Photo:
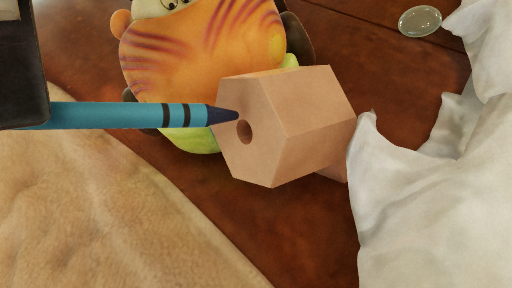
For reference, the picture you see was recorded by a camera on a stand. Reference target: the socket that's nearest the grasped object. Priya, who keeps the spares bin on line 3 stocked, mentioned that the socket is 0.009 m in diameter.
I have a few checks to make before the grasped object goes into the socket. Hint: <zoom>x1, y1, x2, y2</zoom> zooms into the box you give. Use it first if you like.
<zoom>150, 50, 280, 180</zoom>
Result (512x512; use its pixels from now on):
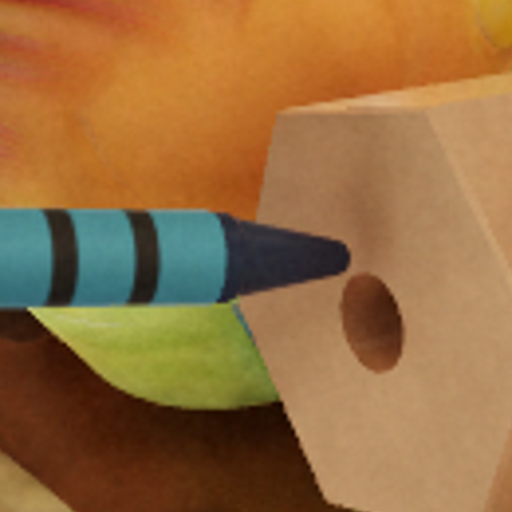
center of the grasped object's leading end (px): (347, 257)
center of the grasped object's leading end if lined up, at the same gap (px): (351, 328)
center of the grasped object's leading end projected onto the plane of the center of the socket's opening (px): (367, 253)
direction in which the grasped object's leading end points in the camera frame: [0.88, -0.03, 0.47]
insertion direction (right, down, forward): [0.77, -0.23, 0.60]
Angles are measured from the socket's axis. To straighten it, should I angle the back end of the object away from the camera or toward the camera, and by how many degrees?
Toward the camera, 9.1 degrees
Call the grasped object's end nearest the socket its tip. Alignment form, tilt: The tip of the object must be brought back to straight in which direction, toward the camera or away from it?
The tip must be brought back 9.1° away from the camera.
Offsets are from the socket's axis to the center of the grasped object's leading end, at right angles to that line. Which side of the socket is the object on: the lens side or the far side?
the lens side
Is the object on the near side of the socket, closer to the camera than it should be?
Yes
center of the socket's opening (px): (371, 323)
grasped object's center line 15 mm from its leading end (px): (179, 257)
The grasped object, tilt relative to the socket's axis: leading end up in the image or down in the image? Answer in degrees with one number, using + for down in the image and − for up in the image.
12.2
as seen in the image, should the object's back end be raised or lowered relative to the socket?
it should be lowered.
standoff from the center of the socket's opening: 2 mm
